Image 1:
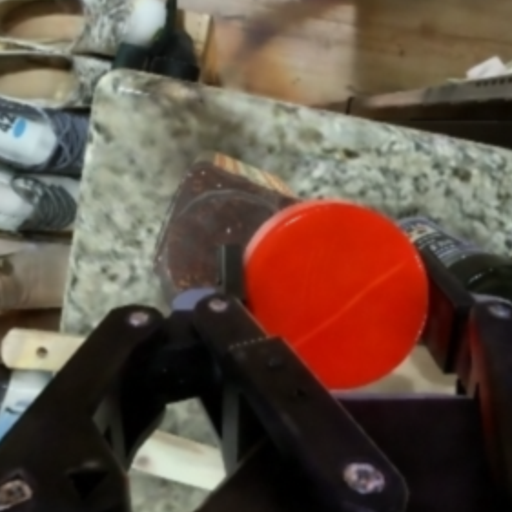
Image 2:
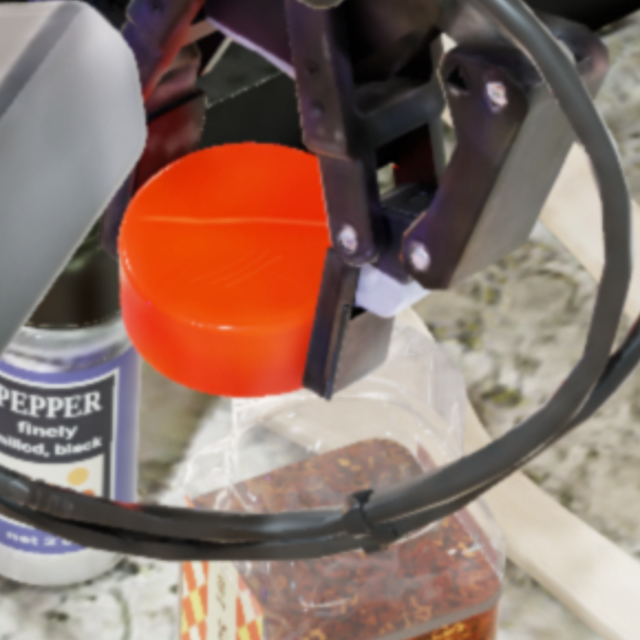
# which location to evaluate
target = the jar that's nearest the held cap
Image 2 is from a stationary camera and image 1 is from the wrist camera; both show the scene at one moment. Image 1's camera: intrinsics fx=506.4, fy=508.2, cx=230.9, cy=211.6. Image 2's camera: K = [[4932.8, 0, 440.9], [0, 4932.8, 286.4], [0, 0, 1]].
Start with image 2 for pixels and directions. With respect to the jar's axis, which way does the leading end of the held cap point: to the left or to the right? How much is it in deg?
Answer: Right, 4°
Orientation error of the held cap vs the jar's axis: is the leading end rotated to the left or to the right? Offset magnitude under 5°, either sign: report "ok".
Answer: ok
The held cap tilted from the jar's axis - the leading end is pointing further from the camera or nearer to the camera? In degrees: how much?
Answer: Further, 5°
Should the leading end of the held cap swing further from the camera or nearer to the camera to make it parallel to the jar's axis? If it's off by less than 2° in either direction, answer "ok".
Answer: Nearer
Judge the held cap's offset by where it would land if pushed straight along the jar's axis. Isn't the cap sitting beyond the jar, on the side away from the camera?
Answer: Yes
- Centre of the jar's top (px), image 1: (231, 274)
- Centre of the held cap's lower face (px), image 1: (321, 283)
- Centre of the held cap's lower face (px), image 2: (251, 302)
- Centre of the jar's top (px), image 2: (350, 393)
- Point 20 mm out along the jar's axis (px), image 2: (355, 325)
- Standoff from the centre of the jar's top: 5.9 mm
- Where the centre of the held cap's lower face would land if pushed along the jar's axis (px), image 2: (250, 322)
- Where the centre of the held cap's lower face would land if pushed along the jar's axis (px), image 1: (318, 278)
